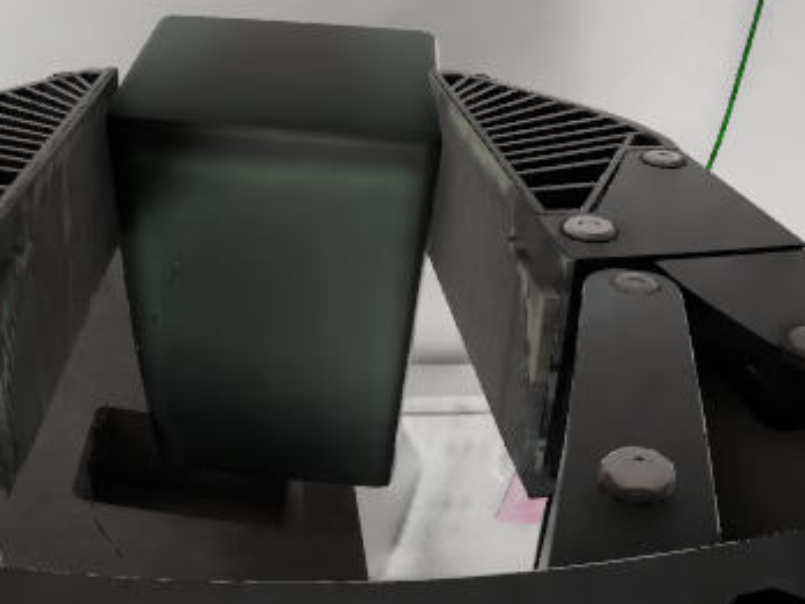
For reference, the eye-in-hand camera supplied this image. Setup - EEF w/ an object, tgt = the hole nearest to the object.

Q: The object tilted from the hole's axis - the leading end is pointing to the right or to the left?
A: Right
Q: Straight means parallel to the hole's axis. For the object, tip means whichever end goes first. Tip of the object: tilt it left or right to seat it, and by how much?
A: Left by 7.9°
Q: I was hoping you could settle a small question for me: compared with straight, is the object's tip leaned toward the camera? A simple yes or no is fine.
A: No
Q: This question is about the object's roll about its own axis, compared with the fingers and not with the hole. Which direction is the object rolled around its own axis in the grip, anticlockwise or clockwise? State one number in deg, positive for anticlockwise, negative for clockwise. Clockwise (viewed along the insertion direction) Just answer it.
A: -7.5
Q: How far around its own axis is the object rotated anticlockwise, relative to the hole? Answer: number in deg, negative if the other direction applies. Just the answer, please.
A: -7.2
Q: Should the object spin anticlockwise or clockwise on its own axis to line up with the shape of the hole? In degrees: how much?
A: Anticlockwise, 7.2°
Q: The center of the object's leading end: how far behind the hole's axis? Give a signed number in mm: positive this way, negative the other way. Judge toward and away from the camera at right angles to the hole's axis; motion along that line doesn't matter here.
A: -2.5
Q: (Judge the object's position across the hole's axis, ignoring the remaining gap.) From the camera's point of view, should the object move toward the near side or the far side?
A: Toward the far side.
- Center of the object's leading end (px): [283, 418]
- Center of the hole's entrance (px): [193, 464]
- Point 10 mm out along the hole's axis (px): [198, 431]
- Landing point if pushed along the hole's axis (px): [269, 485]
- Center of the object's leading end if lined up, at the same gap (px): [203, 397]
